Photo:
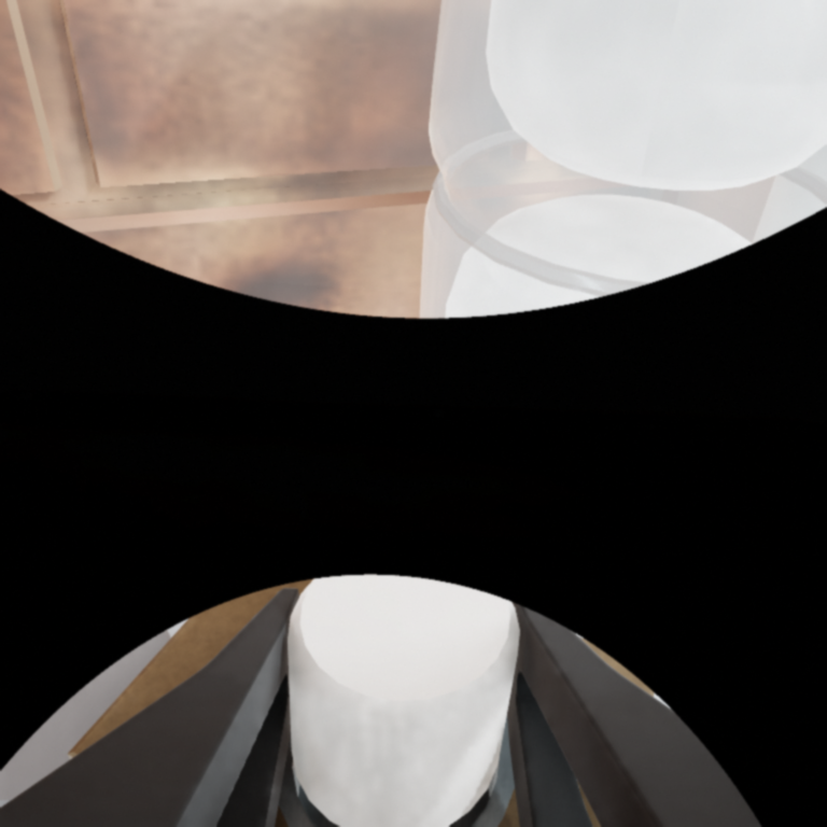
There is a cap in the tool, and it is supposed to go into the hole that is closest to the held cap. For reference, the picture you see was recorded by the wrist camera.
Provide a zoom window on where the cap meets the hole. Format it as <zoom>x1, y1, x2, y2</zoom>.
<zoom>170, 457, 540, 827</zoom>
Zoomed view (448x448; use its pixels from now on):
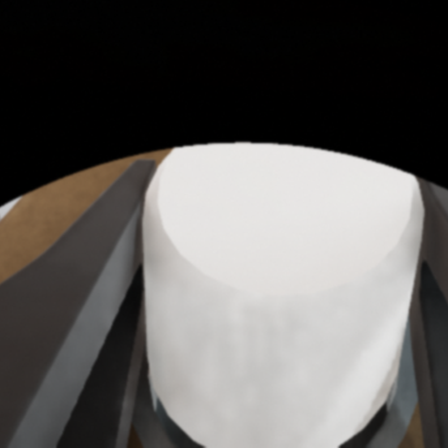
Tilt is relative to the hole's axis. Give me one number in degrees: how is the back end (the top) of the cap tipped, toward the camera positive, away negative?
-7°
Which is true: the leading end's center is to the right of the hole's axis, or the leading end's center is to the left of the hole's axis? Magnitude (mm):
0.1 mm left
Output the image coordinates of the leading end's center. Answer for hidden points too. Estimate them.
(275, 333)
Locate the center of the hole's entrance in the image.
(275, 349)
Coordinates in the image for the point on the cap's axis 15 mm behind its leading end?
(280, 262)
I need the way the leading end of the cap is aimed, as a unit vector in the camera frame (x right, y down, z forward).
[-0.05, 0.86, 0.51]
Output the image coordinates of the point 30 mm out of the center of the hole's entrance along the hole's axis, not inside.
(283, 225)
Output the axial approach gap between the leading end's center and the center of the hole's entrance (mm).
5.0
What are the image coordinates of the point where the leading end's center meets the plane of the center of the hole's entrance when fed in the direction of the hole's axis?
(274, 351)
